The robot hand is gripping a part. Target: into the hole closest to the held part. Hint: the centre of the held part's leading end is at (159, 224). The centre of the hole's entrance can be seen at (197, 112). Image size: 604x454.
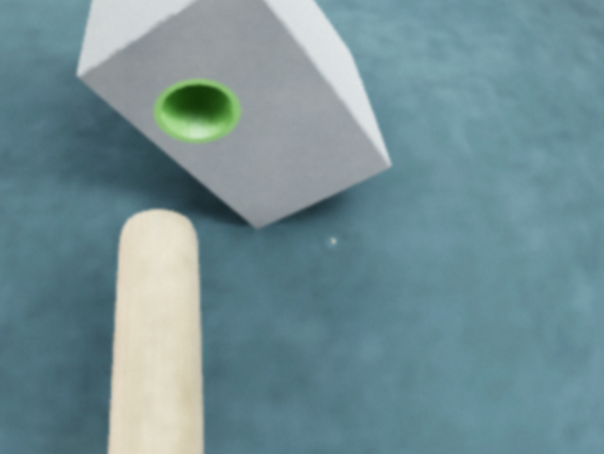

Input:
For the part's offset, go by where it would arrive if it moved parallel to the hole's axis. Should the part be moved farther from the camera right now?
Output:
Yes
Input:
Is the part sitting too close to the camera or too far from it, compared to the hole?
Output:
Too close
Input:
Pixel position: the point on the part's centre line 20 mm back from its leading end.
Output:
(157, 311)
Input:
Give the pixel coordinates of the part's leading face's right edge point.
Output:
(193, 223)
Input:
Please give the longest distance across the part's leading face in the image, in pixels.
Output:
68
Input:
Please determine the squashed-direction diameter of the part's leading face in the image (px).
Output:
39
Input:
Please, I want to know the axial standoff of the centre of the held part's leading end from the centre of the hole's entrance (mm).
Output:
35
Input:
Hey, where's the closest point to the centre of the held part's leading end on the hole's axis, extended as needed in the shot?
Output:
(202, 229)
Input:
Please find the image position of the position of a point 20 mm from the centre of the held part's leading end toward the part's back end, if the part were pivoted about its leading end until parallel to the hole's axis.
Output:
(156, 312)
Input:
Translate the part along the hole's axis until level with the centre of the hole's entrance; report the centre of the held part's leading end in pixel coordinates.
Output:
(161, 107)
